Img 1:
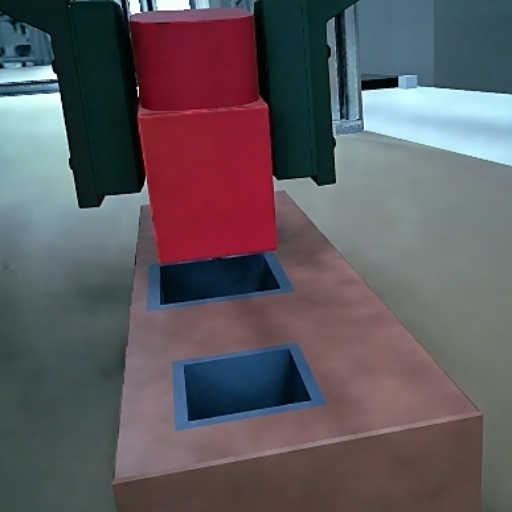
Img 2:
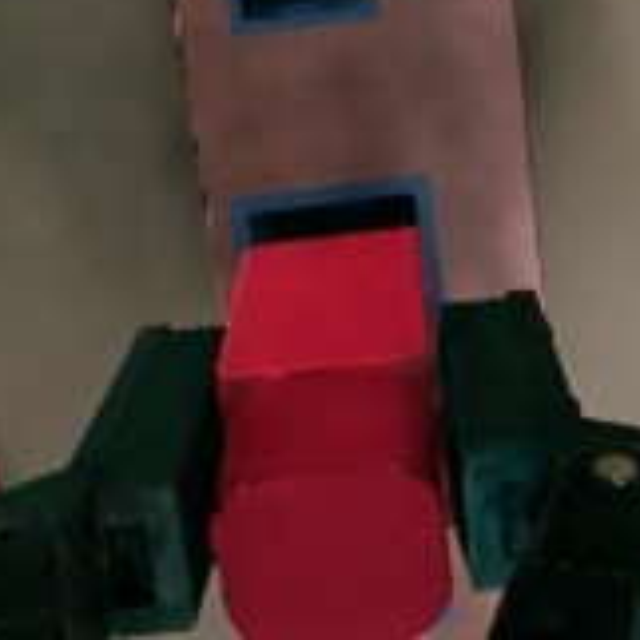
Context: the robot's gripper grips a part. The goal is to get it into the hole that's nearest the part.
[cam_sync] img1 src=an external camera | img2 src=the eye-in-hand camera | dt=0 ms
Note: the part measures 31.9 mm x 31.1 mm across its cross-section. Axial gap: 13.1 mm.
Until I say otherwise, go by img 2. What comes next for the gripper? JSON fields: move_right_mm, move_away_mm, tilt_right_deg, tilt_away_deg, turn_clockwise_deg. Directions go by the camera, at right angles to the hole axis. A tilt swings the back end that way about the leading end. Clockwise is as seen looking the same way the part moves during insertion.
{"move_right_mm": -0.8, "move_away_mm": -0.3, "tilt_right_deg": -2, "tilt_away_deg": -7, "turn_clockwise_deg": 0}
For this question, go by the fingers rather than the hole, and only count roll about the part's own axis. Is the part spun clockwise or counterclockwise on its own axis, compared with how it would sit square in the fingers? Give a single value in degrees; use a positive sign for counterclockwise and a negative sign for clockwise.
1
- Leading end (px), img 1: (214, 233)
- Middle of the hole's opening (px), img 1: (216, 276)
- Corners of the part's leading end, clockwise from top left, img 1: (157, 219), (260, 208), (278, 250), (158, 264)
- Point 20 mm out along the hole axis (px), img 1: (208, 210)
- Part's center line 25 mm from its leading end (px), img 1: (205, 148)
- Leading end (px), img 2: (343, 313)
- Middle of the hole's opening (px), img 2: (341, 283)
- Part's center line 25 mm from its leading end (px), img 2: (340, 399)
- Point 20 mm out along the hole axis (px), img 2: (337, 328)
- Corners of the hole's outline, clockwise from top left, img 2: (247, 213), (414, 192), (433, 351), (271, 371)
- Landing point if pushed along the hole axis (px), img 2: (346, 285)
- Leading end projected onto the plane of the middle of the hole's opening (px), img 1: (219, 277)
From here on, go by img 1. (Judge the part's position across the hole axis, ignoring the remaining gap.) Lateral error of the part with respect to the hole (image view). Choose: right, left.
Right
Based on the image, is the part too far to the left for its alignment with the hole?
No
